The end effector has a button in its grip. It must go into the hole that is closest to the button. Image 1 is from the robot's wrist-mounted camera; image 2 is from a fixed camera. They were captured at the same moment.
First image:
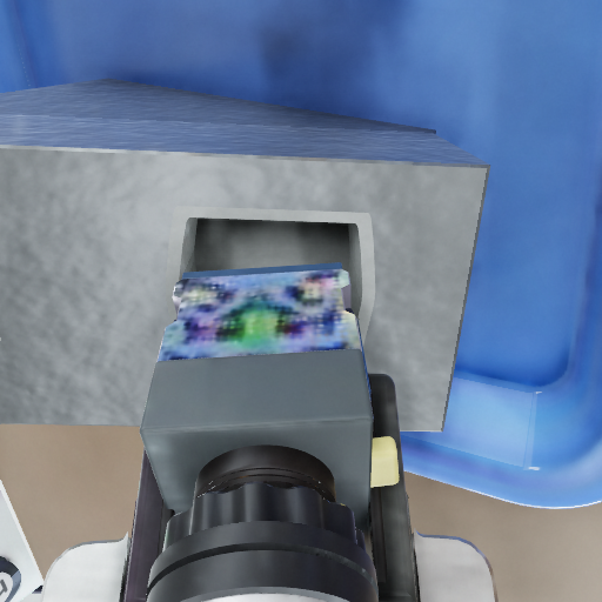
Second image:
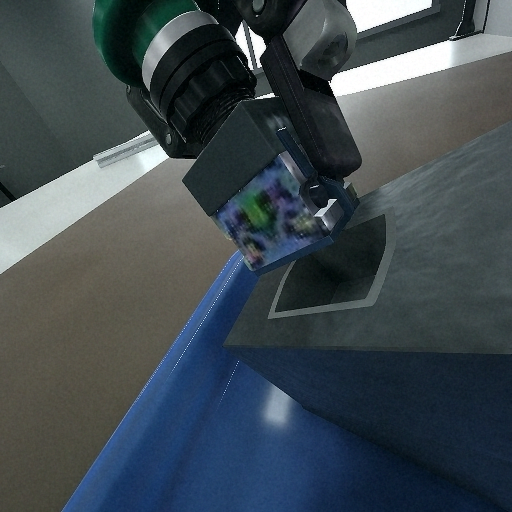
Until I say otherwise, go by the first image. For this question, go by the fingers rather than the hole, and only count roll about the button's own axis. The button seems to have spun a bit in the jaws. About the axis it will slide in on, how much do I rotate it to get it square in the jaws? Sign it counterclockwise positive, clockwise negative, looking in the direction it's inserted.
-4°

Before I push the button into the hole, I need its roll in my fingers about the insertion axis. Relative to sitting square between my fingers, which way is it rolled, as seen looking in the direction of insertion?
Counterclockwise

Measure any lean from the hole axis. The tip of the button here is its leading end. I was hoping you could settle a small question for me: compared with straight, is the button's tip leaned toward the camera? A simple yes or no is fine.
Yes

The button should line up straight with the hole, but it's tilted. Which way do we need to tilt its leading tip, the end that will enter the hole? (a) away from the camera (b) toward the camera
a

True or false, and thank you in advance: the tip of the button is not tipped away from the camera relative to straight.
True

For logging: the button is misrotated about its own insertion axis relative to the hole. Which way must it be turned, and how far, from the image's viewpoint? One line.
clockwise 6 degrees

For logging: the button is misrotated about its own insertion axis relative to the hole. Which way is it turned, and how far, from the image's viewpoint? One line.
counterclockwise 6 degrees

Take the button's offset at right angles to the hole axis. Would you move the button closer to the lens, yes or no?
Yes

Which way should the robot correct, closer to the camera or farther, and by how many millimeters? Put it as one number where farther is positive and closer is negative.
-2 mm
